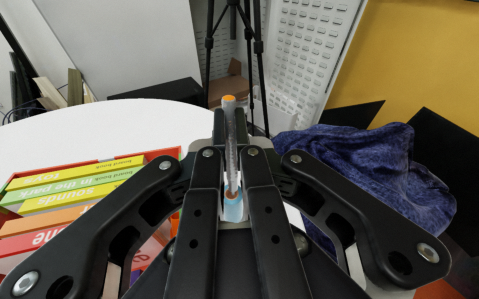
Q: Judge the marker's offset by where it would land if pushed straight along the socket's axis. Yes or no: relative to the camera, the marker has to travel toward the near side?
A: No

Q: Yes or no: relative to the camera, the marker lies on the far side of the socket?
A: No

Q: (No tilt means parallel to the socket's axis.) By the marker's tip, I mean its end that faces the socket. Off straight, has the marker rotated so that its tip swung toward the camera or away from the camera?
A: Toward the camera

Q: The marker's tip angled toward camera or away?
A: toward

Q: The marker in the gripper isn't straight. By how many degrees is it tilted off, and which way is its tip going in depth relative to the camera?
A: 5.6°, tip toward the camera
